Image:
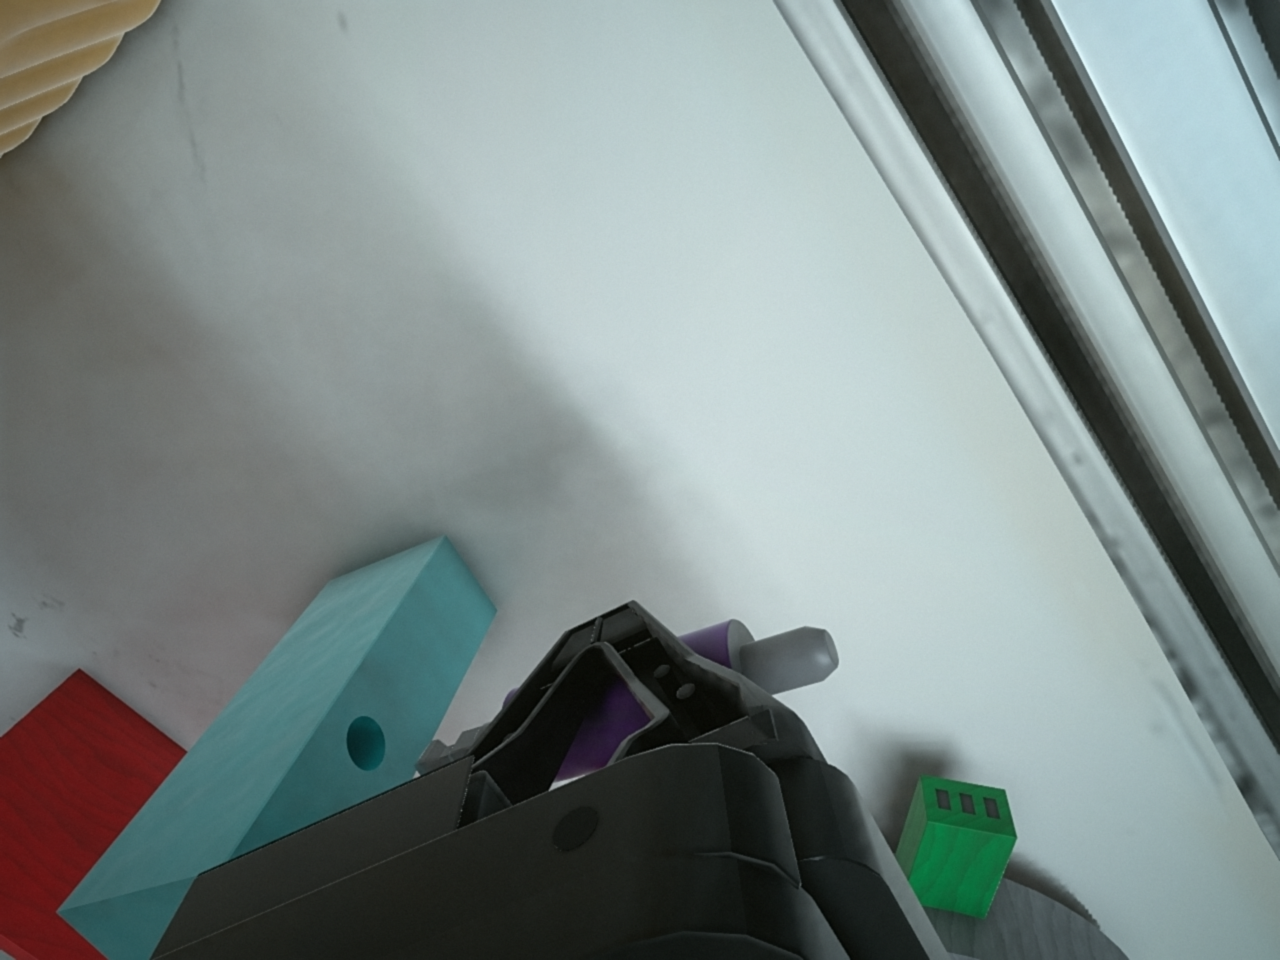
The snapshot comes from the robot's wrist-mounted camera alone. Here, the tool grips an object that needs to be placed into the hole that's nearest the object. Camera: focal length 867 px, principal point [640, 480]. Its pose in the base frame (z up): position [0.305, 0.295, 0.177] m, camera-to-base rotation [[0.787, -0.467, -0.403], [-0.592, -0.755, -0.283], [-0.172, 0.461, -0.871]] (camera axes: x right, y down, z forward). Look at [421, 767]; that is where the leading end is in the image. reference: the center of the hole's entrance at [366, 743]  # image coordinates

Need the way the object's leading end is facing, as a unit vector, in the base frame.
[-0.99, 0.16, 0.00]

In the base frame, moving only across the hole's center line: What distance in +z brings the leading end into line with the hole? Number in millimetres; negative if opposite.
-4

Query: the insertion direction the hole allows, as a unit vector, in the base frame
[-0.99, 0.16, 0.00]

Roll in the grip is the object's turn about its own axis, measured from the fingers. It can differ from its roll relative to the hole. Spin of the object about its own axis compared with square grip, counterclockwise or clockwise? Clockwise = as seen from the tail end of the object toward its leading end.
Clockwise

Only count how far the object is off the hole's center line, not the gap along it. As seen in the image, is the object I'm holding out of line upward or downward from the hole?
downward

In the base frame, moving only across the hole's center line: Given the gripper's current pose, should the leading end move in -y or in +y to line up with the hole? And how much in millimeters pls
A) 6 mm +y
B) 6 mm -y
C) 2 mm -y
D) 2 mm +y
A

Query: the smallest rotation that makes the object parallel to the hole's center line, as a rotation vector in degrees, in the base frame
[0, 0, 0]

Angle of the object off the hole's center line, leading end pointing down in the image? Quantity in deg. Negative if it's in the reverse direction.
0
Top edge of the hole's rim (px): [360, 716]
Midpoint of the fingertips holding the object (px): [637, 678]
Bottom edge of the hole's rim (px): [372, 770]
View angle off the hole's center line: 48°
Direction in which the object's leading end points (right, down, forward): [-0.87, 0.34, 0.35]
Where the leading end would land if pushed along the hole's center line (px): [376, 779]
